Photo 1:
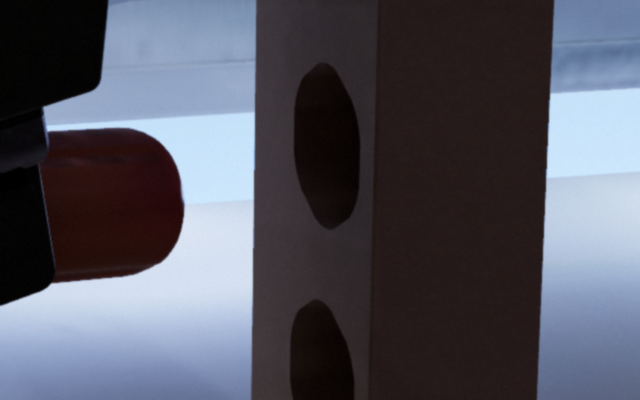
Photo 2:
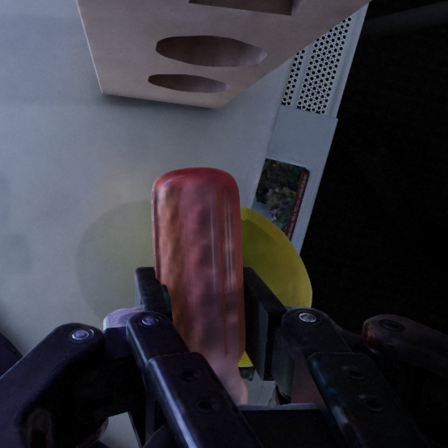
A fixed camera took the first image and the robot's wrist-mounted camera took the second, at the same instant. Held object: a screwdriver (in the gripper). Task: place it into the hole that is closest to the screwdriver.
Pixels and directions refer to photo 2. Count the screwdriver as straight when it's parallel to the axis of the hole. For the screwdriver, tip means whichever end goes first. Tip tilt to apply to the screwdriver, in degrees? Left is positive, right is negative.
-11.3°
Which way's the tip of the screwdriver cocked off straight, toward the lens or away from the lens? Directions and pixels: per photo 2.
Away
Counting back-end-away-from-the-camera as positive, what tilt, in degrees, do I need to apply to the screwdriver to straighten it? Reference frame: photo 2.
2.3 degrees
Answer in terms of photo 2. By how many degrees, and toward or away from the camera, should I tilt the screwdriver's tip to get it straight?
2.3 degrees, toward the camera.
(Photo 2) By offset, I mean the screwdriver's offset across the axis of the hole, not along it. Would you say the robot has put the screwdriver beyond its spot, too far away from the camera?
Yes
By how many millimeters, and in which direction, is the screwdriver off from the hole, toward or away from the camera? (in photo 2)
7.7 mm away from the camera
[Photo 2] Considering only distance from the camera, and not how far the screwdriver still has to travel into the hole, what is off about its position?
It is too far from the camera
